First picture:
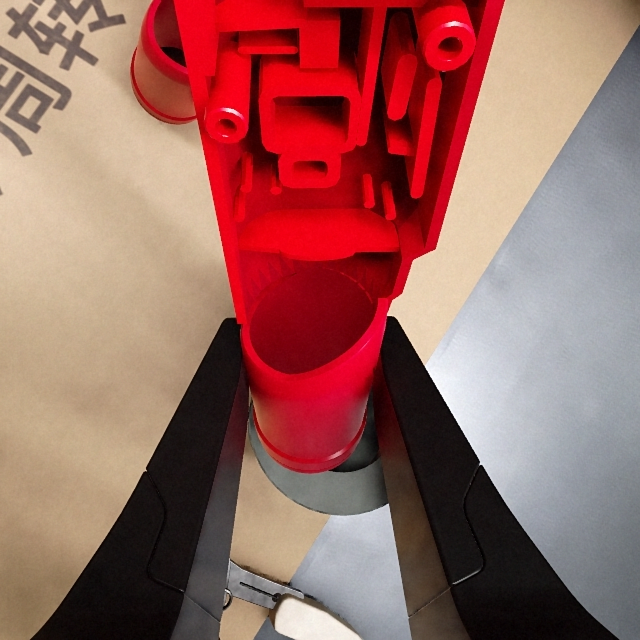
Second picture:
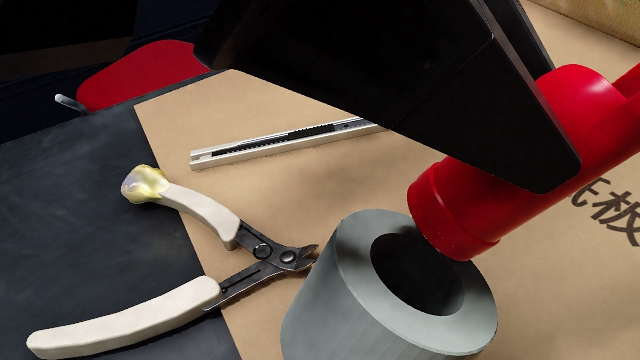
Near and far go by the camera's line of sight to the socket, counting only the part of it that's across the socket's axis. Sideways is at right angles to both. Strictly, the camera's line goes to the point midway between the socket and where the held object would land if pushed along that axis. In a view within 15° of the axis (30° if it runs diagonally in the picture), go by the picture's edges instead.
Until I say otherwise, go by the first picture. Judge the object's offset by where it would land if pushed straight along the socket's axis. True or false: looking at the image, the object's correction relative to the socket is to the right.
True
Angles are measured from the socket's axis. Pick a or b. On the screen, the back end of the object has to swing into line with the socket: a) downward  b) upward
a
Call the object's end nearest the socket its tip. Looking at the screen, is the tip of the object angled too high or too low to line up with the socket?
Too low
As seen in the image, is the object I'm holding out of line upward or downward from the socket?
downward
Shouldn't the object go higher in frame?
Yes
